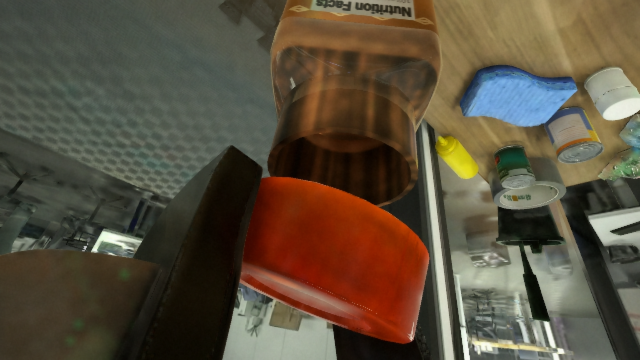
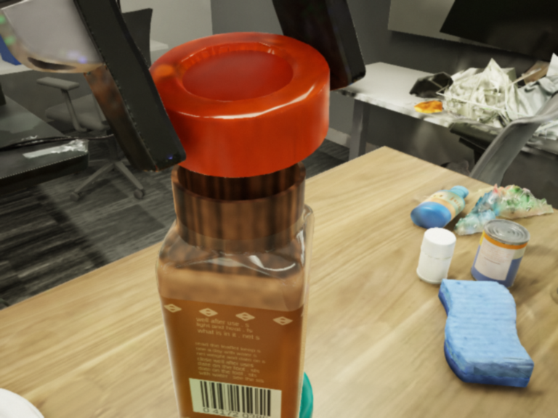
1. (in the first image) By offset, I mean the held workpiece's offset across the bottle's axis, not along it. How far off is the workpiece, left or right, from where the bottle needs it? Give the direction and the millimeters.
1.7 mm left

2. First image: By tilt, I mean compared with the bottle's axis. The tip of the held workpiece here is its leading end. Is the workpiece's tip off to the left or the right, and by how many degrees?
The right, 13.3°

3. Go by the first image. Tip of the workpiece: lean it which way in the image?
Left

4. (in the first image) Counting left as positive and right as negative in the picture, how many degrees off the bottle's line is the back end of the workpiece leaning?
13.3°

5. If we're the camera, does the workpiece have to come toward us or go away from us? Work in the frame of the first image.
toward us

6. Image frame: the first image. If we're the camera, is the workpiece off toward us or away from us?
away from us

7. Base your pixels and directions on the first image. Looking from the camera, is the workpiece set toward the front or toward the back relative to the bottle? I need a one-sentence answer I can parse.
It is set toward the back.
